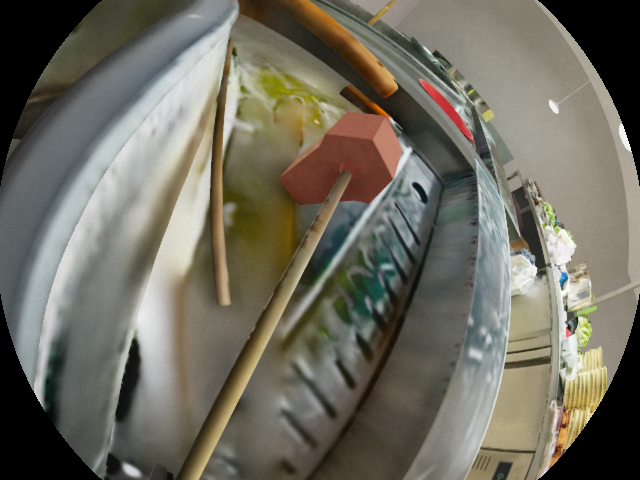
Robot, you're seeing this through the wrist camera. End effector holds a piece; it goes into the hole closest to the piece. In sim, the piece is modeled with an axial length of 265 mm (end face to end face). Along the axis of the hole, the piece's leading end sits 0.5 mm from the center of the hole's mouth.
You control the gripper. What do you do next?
It's lined up and straight, so push it straight in.

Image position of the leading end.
(347, 173)

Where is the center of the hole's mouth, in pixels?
(349, 171)

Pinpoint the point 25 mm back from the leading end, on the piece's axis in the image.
(326, 211)

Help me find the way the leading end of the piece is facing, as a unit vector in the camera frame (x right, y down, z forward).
[0.38, -0.75, 0.54]

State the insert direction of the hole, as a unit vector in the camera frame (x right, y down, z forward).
[0.40, -0.74, 0.55]

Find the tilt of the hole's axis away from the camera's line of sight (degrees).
38

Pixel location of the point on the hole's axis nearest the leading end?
(349, 171)

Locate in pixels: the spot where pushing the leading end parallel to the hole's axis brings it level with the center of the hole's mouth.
(347, 173)

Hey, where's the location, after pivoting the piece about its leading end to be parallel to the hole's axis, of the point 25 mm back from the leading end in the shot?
(325, 210)
